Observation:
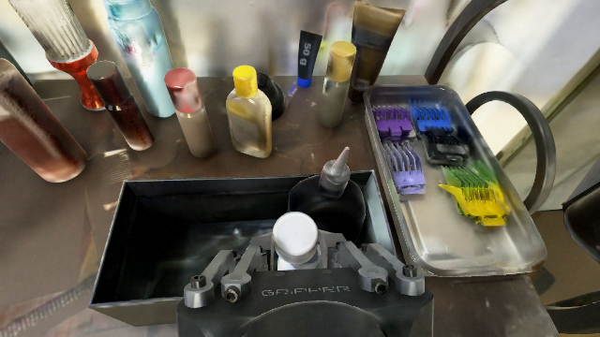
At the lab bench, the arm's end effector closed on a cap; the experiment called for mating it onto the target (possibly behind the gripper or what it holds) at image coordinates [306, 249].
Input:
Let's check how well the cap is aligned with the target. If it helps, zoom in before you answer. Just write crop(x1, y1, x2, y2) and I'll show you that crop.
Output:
crop(230, 220, 330, 320)
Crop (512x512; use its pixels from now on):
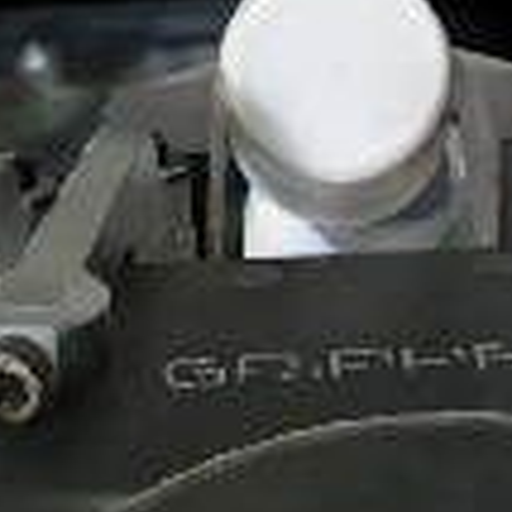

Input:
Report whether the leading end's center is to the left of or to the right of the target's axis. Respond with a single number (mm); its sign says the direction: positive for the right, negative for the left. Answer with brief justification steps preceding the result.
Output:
Leading end at (336, 114), target at (390, 151)
Gap along the axis ≈ 17.1 mm
Pushed straight on, it lands at (330, 155)
Its miss has a component of 58.2 px to the left
Scale that way ≈ 6.53 px/mm
Offset = 58.2 / 6.53 = 8.9 mm
=> -8.9

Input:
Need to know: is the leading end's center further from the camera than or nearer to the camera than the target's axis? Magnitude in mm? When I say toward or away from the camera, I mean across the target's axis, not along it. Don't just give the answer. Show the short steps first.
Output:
Leading end at (336, 114), target at (390, 151)
Gap along the axis ≈ 17.1 mm
Pushed straight on, it lands at (330, 155)
Its miss has a component of 14.9 px nearer to the camera
Scale that way ≈ 6.33 px/mm
Offset = 14.9 / 6.33 = 2.4 mm
=> 2.4 mm nearer

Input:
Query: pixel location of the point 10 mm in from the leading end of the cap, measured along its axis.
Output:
(338, 90)

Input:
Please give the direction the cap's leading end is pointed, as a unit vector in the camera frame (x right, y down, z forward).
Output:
[-0.04, 0.54, 0.84]
